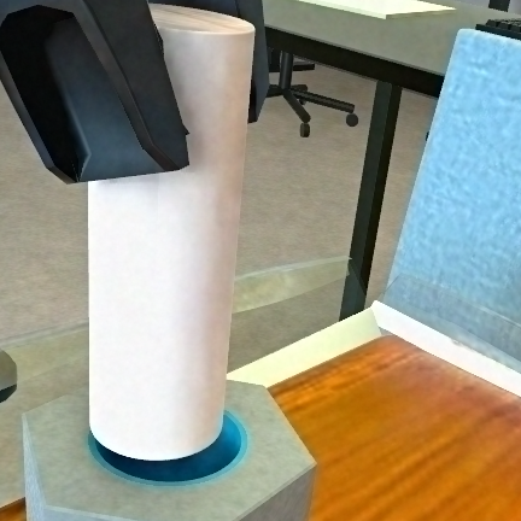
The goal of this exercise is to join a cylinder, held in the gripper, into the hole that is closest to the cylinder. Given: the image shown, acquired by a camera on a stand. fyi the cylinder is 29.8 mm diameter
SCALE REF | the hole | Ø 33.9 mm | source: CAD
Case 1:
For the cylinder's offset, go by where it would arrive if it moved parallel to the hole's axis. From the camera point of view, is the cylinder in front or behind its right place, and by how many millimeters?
In front, 3 mm

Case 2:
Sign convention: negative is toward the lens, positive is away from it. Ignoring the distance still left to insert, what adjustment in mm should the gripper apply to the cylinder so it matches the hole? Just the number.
3

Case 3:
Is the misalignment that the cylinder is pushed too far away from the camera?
No

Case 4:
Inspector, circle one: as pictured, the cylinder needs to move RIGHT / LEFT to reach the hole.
Right

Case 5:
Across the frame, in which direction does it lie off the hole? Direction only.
left

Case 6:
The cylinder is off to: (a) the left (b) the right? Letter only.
a
